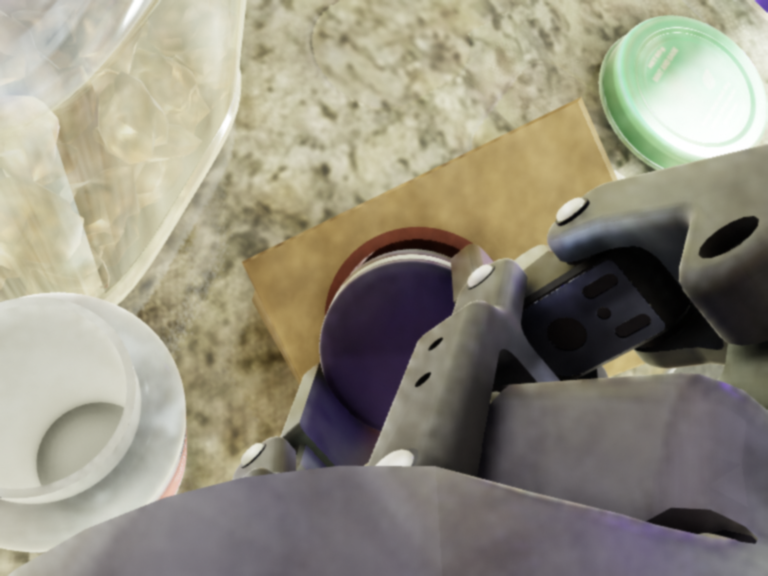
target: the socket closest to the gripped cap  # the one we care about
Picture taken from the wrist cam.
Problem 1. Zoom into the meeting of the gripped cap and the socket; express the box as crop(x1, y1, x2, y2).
crop(240, 130, 580, 470)
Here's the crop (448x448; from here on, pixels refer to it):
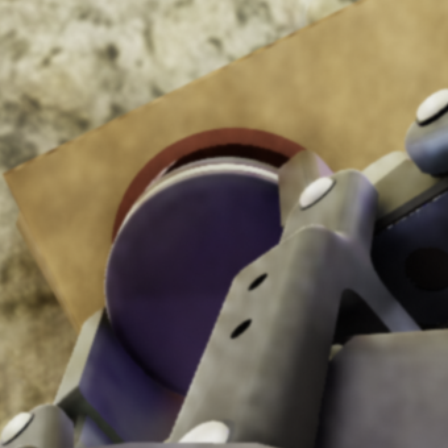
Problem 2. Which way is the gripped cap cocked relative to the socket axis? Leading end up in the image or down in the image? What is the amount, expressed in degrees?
Up, 4 deg
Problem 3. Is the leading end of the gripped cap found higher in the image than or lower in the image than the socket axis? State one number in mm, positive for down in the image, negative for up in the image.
-0.3
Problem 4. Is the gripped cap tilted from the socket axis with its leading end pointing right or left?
Left
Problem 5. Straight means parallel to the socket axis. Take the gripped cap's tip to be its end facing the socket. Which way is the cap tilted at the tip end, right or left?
Left
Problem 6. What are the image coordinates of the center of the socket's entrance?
[236, 256]
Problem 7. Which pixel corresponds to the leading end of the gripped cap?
[227, 267]
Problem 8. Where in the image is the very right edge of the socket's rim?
[350, 262]
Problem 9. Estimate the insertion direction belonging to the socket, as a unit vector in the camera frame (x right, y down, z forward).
[0.20, -0.18, 0.96]
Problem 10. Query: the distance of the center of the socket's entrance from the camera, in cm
18.5 cm
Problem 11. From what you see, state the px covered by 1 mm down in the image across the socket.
5.2
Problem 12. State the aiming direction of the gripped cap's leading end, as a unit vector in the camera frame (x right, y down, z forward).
[0.06, -0.26, 0.96]
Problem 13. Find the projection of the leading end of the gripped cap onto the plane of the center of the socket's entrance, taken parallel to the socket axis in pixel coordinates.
[235, 255]
